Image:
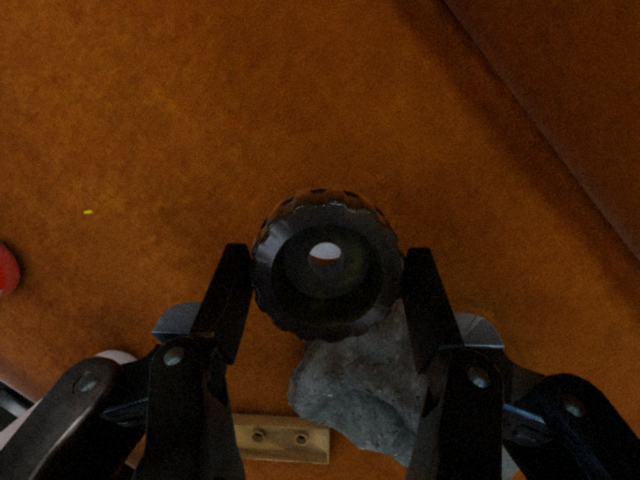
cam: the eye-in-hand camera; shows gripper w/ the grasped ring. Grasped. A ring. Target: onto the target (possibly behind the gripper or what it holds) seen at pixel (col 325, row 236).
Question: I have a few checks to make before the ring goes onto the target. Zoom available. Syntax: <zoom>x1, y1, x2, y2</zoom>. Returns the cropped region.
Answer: <zoom>250, 120, 440, 310</zoom>
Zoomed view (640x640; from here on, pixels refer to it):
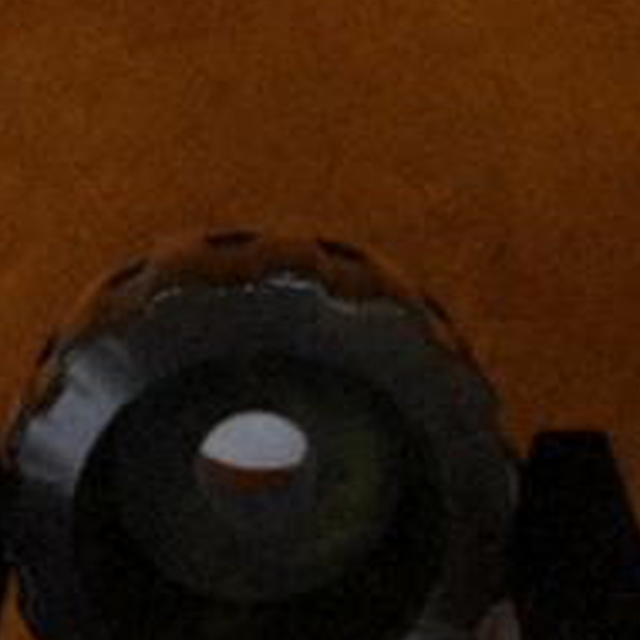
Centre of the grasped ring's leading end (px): (252, 436)
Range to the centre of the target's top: 13.2 cm
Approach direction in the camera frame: [0.09, -0.31, 0.94]
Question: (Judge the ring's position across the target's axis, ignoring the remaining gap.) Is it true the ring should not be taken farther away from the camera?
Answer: Yes
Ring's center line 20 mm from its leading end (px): (258, 492)
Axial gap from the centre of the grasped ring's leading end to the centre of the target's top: 9 mm
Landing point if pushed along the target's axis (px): (257, 416)
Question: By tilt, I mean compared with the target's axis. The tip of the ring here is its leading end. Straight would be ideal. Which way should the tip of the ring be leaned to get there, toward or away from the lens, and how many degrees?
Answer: Toward the lens, 2°
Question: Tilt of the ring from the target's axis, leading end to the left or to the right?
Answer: Left
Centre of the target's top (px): (253, 391)
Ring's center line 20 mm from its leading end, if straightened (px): (240, 494)
